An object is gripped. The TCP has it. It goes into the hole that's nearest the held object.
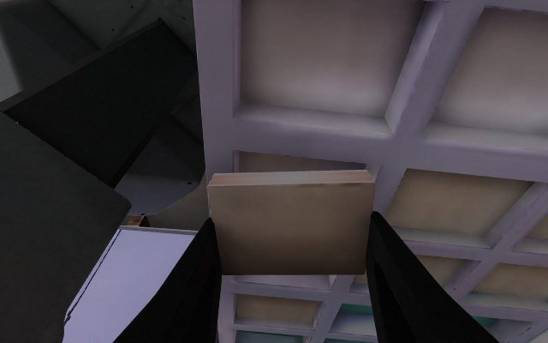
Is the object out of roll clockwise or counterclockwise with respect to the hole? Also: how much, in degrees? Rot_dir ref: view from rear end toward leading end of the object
counterclockwise, 9°

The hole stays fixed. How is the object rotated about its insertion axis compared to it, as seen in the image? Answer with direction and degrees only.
counterclockwise 9 degrees

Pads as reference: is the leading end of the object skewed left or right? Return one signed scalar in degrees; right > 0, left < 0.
1

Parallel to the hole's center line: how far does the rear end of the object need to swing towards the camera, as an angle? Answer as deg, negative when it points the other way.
-13

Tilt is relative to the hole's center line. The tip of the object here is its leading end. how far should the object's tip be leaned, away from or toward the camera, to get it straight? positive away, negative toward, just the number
-13°

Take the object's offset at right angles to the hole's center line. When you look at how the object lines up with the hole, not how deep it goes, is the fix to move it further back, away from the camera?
Yes

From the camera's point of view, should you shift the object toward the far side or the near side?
The far side

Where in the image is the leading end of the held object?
[290, 217]

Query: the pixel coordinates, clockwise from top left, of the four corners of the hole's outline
[233, 150], [382, 165], [353, 235], [233, 223]

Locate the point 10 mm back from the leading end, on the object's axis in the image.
[290, 234]

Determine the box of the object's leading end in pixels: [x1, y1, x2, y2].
[213, 169, 367, 257]

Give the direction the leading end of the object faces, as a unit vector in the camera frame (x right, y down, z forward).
[0.04, -0.43, 0.90]

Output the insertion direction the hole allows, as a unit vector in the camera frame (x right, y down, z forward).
[0.05, -0.62, 0.78]

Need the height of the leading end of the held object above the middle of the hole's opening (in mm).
16 mm

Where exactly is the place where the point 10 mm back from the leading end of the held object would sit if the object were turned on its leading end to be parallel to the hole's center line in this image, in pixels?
[290, 239]

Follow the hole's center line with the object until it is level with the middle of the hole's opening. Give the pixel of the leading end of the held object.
[291, 188]

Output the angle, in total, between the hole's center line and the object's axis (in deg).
13°
